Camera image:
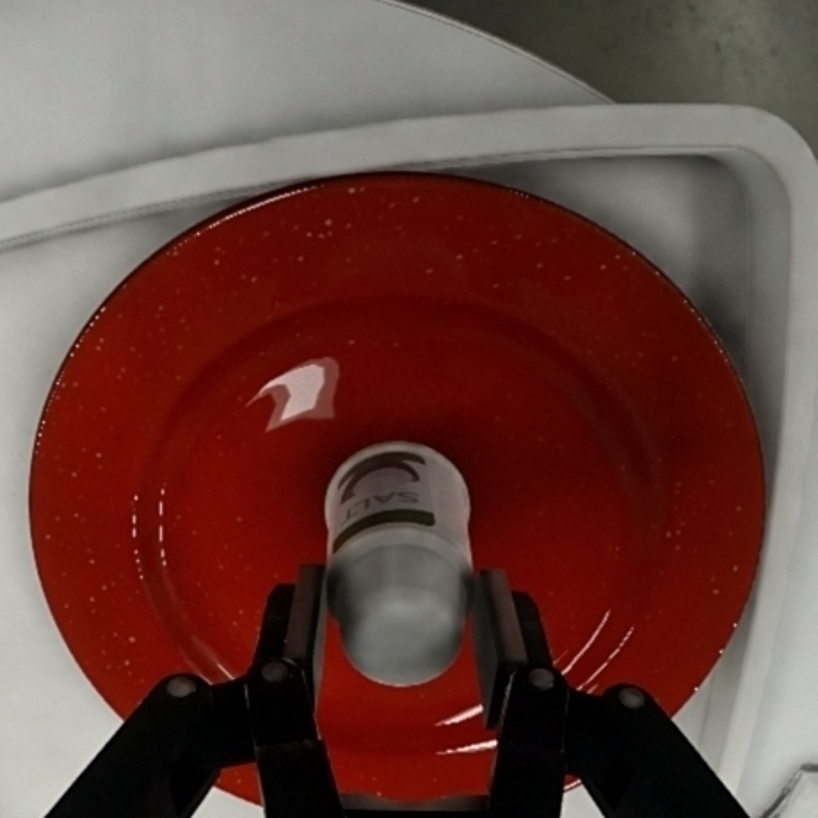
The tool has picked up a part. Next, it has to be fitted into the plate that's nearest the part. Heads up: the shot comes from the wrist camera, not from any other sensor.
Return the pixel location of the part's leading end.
x=397, y=507
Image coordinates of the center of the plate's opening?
x=395, y=561
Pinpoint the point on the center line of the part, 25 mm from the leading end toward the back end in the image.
x=399, y=548
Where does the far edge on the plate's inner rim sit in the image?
x=398, y=769
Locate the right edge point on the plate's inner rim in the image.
x=683, y=553
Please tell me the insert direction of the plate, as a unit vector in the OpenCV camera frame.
[0.03, -0.45, 0.89]
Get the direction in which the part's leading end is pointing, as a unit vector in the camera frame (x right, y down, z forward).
[0.02, -0.46, 0.89]
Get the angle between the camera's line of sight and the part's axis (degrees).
27
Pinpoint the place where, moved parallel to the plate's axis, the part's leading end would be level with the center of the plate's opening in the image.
x=397, y=498
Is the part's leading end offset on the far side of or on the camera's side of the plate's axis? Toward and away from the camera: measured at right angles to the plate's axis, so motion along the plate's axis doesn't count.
Camera's side
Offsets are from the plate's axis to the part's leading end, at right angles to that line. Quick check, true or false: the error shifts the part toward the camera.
True
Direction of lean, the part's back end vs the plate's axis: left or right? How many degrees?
1° right
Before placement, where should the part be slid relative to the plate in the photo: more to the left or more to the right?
It should be slid more to the left.
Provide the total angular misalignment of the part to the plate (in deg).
1
